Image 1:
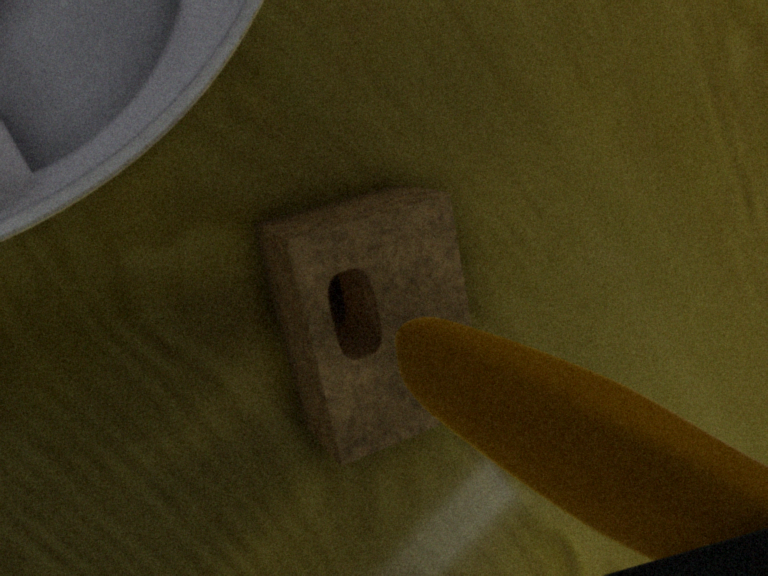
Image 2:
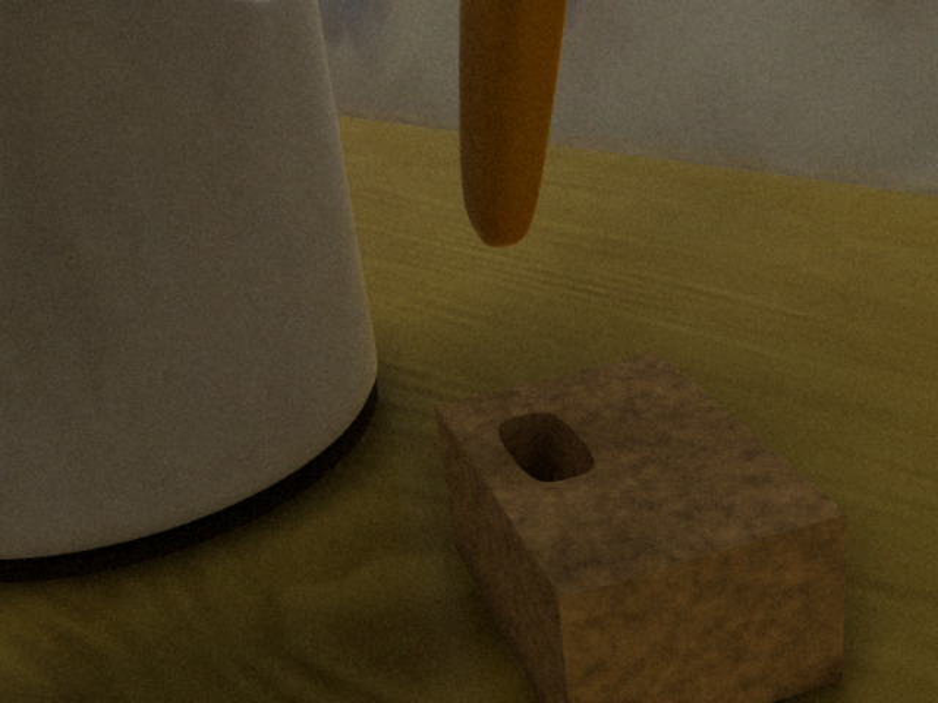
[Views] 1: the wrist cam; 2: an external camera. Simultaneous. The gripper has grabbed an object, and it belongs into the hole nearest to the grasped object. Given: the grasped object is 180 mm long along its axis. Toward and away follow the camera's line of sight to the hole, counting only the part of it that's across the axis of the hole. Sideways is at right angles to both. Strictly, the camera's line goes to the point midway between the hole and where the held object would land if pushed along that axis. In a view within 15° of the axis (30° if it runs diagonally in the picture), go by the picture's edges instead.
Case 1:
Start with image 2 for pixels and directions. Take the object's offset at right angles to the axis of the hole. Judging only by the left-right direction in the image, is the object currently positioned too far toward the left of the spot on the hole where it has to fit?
Yes

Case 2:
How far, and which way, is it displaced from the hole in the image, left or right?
4 mm left

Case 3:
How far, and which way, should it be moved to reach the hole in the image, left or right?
4 mm right

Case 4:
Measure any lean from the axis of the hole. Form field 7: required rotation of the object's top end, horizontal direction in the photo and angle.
Left, 9.7°

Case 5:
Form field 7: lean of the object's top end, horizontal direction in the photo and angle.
Right, 9.7°

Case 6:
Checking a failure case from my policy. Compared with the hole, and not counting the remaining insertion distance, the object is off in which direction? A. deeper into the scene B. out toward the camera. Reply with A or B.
A

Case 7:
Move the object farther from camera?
No

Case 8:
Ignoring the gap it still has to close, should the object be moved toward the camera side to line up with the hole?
Yes

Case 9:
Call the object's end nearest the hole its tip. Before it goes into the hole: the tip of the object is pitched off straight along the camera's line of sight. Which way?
Away from the lens

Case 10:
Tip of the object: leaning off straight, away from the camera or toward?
Away
